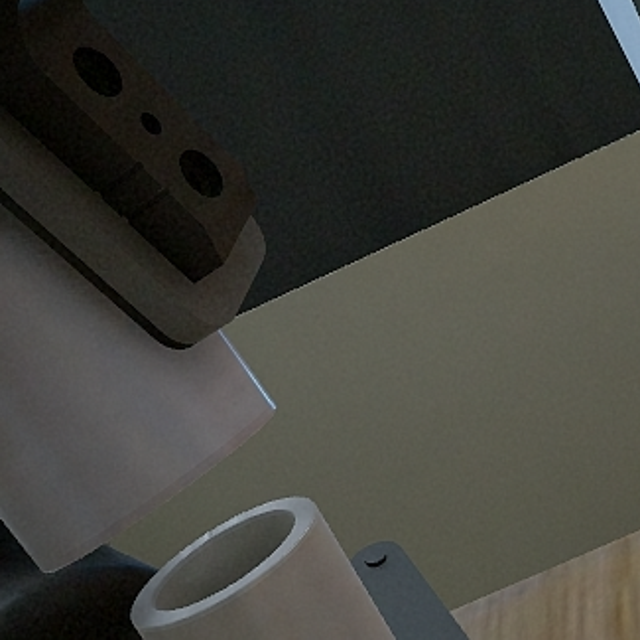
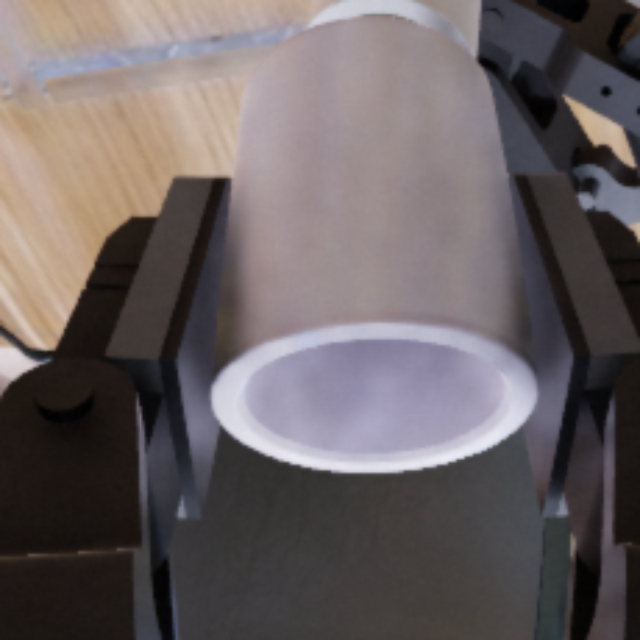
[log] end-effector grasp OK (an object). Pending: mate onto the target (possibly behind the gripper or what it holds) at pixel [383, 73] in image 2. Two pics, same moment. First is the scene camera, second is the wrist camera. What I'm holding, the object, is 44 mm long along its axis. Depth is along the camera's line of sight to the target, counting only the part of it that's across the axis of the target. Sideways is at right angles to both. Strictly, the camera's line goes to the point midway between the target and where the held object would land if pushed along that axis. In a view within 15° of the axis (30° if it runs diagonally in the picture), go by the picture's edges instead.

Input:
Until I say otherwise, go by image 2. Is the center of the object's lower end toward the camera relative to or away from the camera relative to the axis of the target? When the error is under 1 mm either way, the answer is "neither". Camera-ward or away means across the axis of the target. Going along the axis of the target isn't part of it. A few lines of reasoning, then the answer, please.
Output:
Image 2: leading end at [367, 114], target at [383, 73]
Image 1: leading end at [165, 487], target at [224, 556]
Let g be the gap along the axis, d the offset away from image 2's camera, and s the offset to the right in image 2
s ≈ -0.9 mm
In image 2 it looks 5.8 mm out along the axis: 0.62 g + 0.79 d = 5.8
In image 1 it looks 11.5 mm out along the axis: 0.95 g + 0.2 d + 0.25 s = 11.5
Solving: g = 12.9 mm, d = -2.8 mm
Final answer: toward
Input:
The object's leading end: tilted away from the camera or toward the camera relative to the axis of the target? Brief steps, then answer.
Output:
If it were straight, the object would be seen about 41° from end-on
It's seen about 44° from end-on
Its rear end leans 44 - 41 = 3° away from the camera, so its leading end points toward the camera
Final answer: toward
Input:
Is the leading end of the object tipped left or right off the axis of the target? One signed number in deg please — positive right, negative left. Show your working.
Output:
Leading end at [367, 114]
30 mm back along its center line: [372, 301]
If it were straight, that would be at [326, 287]
The difference has a component of 48.9 px right
At about 9.01 px/mm, that's 48.9 / 9.01 = 5.4 mm
Its rear end leans asin(5.4 / 30) = 10° that way, so its leading end points left
Final answer: -10
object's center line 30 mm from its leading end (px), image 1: [22, 295]
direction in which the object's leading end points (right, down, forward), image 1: [0.55, 0.83, 0.14]
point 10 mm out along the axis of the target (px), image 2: [373, 117]
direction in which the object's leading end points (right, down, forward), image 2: [0.04, -0.68, 0.73]
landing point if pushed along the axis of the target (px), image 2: [380, 57]
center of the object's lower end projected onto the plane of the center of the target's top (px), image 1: [216, 568]
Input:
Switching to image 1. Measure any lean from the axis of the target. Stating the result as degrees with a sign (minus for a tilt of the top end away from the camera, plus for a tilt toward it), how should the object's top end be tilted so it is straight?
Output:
+10°
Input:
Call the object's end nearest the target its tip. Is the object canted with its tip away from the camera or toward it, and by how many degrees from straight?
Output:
Tip toward the camera, 10°
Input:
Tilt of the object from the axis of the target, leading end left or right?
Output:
right
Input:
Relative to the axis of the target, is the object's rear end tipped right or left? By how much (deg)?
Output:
left, 5°
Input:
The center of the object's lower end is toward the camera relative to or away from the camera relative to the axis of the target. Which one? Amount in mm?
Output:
toward, 2.4 mm
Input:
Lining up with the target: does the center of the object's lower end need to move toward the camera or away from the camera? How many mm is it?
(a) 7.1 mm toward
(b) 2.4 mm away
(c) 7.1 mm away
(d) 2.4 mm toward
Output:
b
